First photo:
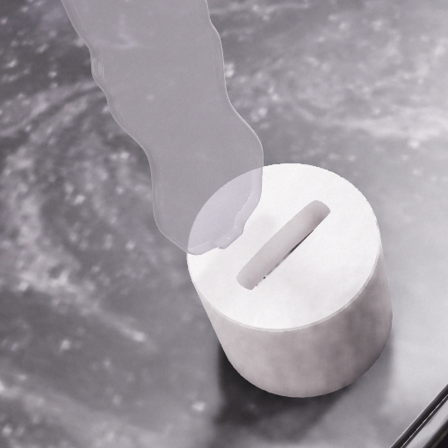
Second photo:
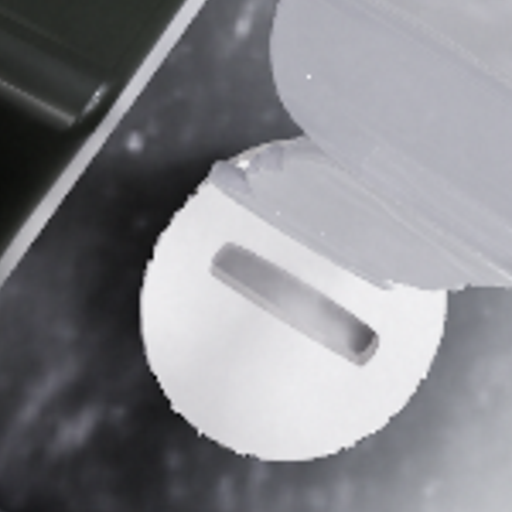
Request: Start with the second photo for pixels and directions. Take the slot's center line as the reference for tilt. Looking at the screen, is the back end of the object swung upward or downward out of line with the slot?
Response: upward

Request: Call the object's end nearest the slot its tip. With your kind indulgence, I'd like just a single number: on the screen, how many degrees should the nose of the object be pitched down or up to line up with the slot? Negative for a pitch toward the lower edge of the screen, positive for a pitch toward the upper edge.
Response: +6°

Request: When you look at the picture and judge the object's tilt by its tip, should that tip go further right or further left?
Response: The tip should go further right.

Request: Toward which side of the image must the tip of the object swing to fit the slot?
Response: Right

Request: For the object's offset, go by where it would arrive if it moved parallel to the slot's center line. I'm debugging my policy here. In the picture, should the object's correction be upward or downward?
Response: Downward

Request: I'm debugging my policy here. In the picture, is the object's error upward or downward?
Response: Upward

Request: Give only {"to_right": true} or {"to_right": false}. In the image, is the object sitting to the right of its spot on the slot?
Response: {"to_right": false}

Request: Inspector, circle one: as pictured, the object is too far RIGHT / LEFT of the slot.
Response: Left
